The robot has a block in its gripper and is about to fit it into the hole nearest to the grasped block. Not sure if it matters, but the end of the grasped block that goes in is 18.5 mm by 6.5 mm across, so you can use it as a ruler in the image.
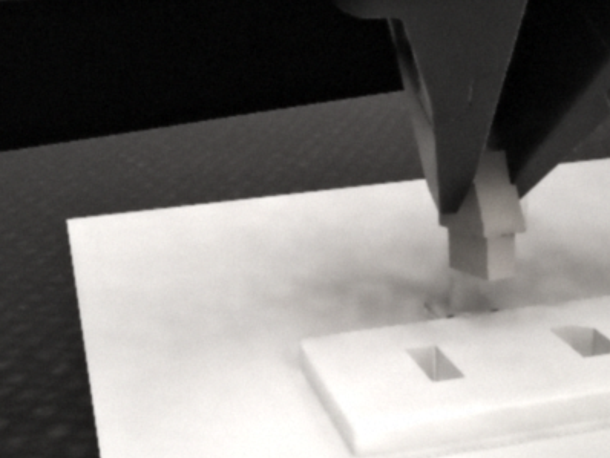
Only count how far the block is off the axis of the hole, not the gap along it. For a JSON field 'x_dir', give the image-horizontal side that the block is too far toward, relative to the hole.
right
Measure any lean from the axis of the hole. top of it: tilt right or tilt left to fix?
right
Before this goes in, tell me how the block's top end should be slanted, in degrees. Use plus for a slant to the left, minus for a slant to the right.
-3°
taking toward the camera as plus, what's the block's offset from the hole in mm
-4.3 mm
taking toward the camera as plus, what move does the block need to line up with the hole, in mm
+4.3 mm
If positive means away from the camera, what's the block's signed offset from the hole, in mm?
+4.3 mm
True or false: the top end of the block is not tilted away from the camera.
False
